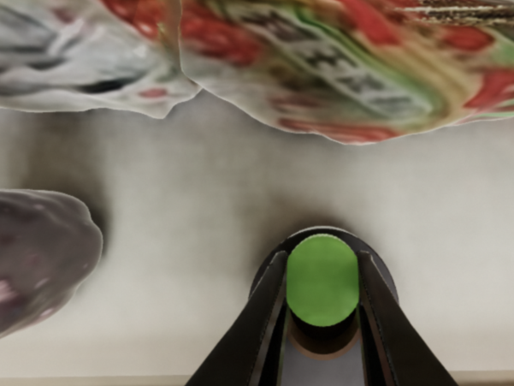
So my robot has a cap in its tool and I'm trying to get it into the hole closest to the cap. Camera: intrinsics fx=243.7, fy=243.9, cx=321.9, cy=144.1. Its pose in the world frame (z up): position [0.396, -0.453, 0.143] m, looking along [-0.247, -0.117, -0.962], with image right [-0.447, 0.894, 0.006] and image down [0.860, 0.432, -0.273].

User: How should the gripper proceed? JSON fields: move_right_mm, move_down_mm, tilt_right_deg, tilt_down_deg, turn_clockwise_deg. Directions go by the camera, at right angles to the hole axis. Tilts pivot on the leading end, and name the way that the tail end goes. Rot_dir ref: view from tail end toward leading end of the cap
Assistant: {"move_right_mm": 0.4, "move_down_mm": 16.1, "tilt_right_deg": 0, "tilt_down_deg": 3, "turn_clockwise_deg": 0}
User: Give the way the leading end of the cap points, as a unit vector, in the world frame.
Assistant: [0.04, 0.02, -1.00]
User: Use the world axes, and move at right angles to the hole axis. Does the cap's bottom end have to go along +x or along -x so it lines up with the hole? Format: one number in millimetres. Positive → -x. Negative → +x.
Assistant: -14.2
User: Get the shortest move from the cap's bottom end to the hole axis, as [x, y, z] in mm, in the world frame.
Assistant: [14.2, 7.6, 0.0]
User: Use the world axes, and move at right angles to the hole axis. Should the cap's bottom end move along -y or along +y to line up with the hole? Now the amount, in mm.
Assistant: +y, 7.6 mm
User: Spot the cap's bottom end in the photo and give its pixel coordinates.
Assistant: (322, 270)
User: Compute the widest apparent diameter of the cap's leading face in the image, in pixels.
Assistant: 77 px
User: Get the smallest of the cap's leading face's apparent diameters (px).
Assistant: 69 px
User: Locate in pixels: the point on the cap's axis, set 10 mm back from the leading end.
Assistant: (322, 275)
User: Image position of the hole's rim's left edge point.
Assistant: (285, 309)
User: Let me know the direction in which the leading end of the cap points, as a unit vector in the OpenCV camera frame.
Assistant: [0.00, 0.32, 0.95]
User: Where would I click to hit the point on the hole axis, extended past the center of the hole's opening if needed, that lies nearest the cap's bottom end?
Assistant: (323, 313)
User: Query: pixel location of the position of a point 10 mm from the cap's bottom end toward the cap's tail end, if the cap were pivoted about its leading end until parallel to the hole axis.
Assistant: (322, 276)
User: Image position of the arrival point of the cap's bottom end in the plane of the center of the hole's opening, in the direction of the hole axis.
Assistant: (322, 268)
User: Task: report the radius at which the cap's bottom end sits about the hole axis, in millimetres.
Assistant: 16.1 mm
